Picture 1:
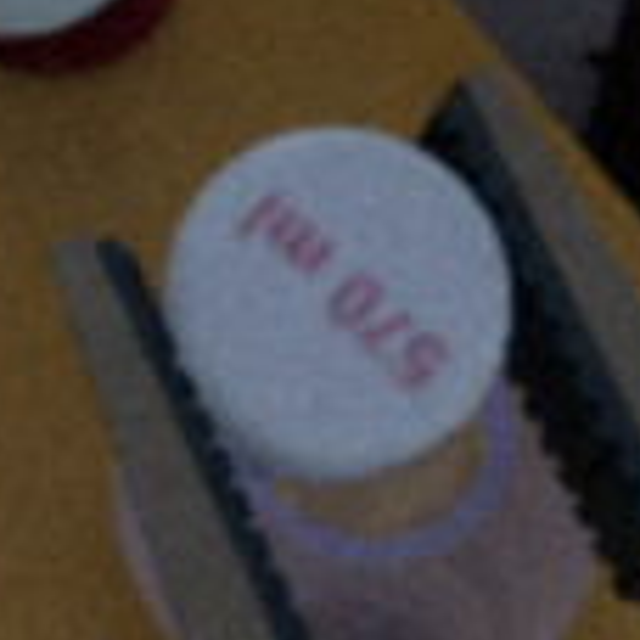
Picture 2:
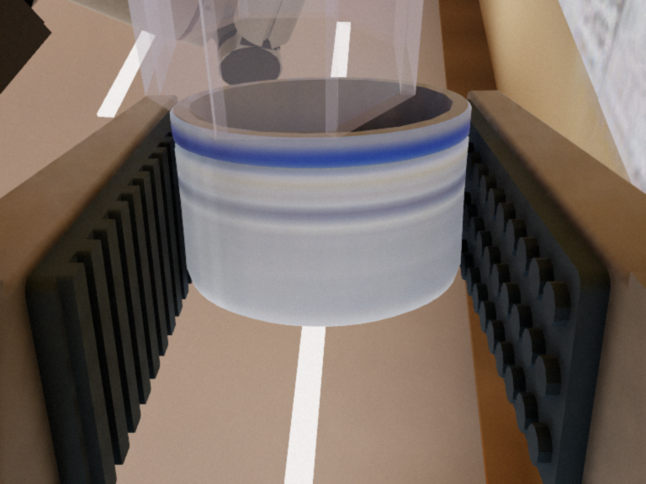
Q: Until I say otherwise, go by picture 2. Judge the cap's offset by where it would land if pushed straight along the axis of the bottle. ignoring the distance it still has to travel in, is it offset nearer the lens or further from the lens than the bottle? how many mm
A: further from the lens, 4.6 mm
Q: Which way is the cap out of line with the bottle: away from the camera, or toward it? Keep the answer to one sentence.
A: It is out of line away from the camera.
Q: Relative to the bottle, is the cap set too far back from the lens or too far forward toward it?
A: Too far back from the lens, 4.6 mm.
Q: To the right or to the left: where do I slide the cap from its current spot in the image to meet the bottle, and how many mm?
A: To the left, 3.8 mm
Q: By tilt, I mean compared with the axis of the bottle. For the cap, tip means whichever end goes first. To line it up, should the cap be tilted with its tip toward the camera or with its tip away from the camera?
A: Tilt it 19° with its tip toward the camera.
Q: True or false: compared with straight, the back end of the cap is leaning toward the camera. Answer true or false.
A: true
